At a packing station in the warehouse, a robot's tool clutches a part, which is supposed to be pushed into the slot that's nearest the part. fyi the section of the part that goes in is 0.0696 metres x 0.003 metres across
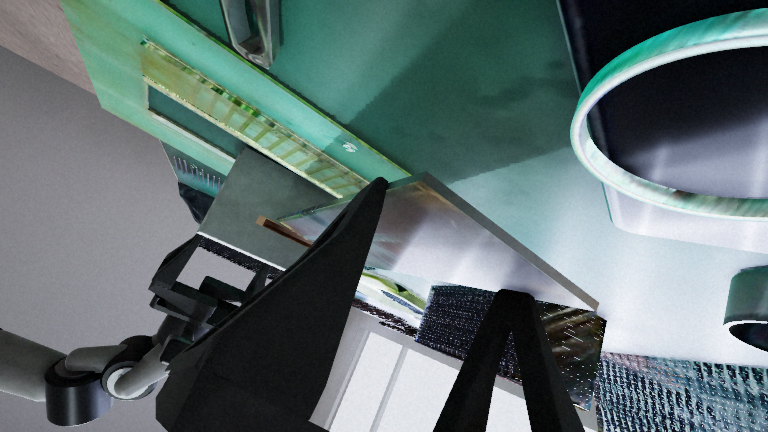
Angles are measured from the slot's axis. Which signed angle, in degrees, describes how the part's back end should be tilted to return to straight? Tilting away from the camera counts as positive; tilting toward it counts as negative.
+5°
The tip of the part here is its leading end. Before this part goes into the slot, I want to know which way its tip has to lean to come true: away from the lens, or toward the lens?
Toward the lens
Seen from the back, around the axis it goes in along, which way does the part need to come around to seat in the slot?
Counterclockwise
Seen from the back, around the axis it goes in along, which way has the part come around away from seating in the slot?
Clockwise
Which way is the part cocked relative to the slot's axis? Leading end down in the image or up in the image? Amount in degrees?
1 degree up
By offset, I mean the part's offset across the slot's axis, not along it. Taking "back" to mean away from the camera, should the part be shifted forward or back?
forward
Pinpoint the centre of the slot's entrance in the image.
[302, 240]
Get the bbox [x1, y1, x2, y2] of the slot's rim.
[262, 218, 338, 260]
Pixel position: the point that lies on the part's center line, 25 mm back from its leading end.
[317, 240]
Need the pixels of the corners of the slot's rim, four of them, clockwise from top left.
[266, 218], [338, 253], [335, 260], [262, 225]
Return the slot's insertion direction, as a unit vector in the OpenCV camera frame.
[-0.47, 0.06, 0.88]
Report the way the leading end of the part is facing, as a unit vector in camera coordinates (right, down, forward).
[-0.38, 0.05, 0.92]
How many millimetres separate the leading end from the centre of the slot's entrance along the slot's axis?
Unclear at this size: about 0 to 38 mm. A closer look would settle it.
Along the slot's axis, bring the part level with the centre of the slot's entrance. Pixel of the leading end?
[308, 240]
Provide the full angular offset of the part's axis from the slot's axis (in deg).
5
